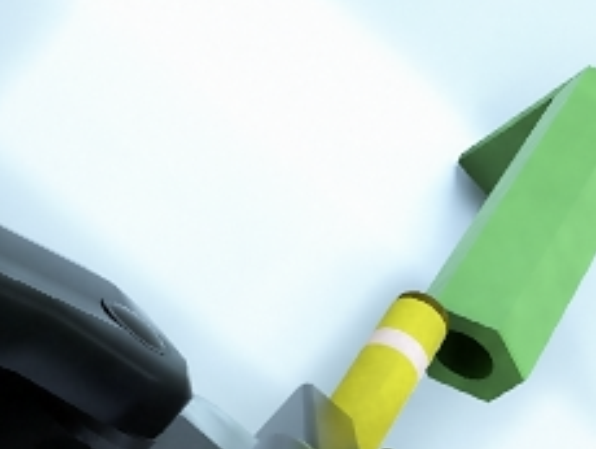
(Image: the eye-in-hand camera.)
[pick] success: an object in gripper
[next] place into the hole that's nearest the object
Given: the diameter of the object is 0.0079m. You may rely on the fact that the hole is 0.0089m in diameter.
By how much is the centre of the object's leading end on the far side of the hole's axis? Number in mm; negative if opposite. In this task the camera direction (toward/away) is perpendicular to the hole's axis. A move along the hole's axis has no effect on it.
-6.7
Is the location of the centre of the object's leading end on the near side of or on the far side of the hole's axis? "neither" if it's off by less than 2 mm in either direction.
near side
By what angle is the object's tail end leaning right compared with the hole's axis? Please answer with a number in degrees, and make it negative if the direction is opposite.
1
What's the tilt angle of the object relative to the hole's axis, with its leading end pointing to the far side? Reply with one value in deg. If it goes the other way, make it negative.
4
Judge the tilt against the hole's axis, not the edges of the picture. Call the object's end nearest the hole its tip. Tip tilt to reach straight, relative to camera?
4° toward the camera.
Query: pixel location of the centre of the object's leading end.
[423, 311]
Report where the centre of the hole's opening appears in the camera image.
[462, 355]
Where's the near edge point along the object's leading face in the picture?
[433, 295]
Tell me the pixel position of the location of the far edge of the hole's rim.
[451, 371]
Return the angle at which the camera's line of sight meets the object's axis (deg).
50 degrees
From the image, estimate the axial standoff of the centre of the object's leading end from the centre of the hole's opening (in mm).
2.4 mm
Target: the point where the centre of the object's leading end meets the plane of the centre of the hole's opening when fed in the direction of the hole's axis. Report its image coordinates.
[431, 299]
